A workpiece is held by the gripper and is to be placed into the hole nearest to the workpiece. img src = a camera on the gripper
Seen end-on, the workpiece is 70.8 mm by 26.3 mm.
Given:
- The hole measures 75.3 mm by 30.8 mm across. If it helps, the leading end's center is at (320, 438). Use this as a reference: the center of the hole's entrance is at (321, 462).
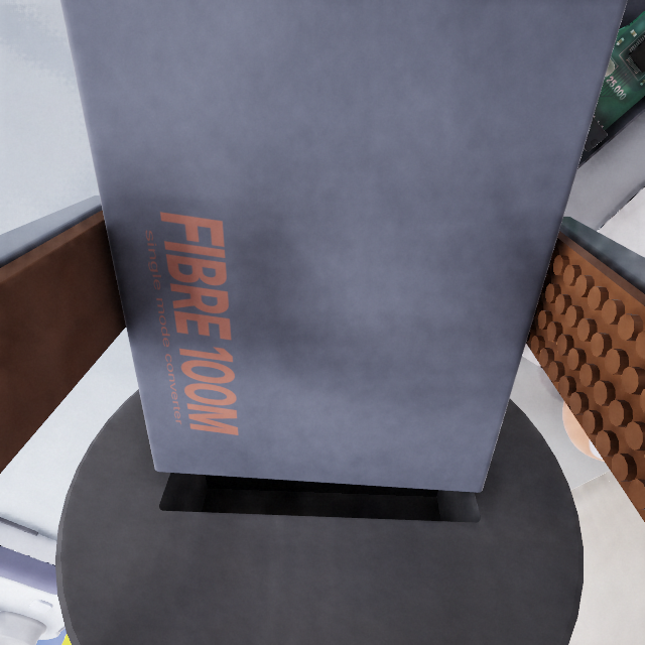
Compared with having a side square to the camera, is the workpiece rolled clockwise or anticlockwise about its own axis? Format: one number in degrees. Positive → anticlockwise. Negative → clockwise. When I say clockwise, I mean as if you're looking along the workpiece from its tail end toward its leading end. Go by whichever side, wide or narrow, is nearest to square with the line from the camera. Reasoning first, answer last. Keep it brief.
Across its leading end, its midline runs from (172, 429) to (470, 447)
Square to the camera, that would run from (171, 431) to (469, 444)
So it's rolled about 1° clockwise
=> -1
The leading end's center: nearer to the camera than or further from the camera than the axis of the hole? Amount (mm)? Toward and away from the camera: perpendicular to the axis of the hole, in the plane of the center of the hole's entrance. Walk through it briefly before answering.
Leading end at (320, 438), hole at (321, 462)
Gap along the axis ≈ 12.6 mm
Pushed straight in, it lands at (319, 471)
Its miss has a component of 9.8 px nearer to the camera
Scale that way ≈ 3.24 px/mm
Offset = 9.8 / 3.24 = 3.0 mm
=> nearer, 3.0 mm
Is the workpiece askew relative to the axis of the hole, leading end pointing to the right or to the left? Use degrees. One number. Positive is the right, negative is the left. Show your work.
Leading end at (320, 438)
50 mm back along its center line: (328, 236)
If it were straight, that would be at (322, 246)
The difference has a component of 6.1 px to the right
At about 5.55 px/mm, that's 6.1 / 5.55 = 1.1 mm
Its tail end leans asin(1.1 / 50) = 1° that way, so its leading end points to the left
=> -1
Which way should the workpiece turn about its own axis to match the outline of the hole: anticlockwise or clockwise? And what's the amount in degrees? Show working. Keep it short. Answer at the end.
Across its leading end, its midline runs from (172, 429) to (470, 447)
Matched to the hole, that would run from (171, 431) to (469, 445)
So it's rolled about 1° clockwise
=> anticlockwise, 1°
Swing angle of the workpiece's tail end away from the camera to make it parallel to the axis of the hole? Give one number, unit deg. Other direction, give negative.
-5
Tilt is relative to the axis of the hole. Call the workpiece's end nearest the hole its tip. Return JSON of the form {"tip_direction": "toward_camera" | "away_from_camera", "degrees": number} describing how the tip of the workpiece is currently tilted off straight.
{"tip_direction": "toward_camera", "degrees": 5}
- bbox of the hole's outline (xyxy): [157, 413, 482, 522]
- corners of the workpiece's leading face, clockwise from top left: (189, 394), (459, 410), (484, 492), (152, 471)
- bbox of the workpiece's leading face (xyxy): [152, 394, 484, 492]
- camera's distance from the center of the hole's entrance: 12.6 cm
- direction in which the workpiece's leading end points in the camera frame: [-0.03, 0.87, 0.50]
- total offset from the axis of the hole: 3.0 mm
